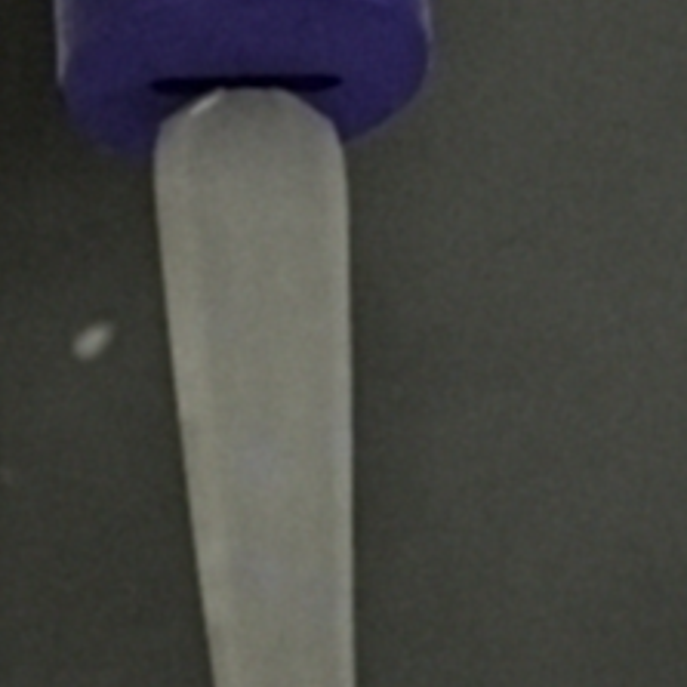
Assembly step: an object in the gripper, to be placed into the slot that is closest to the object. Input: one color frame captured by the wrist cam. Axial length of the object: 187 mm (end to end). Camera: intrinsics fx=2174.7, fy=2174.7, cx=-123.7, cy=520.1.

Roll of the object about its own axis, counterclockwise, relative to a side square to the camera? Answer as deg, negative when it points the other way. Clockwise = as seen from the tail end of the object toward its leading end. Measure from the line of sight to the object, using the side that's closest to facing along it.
-11
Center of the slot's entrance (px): (244, 84)
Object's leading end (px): (244, 92)
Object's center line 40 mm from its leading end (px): (273, 540)
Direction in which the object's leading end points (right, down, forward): [0.00, -0.95, 0.31]
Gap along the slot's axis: 1.1 mm
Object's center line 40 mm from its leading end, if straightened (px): (280, 541)
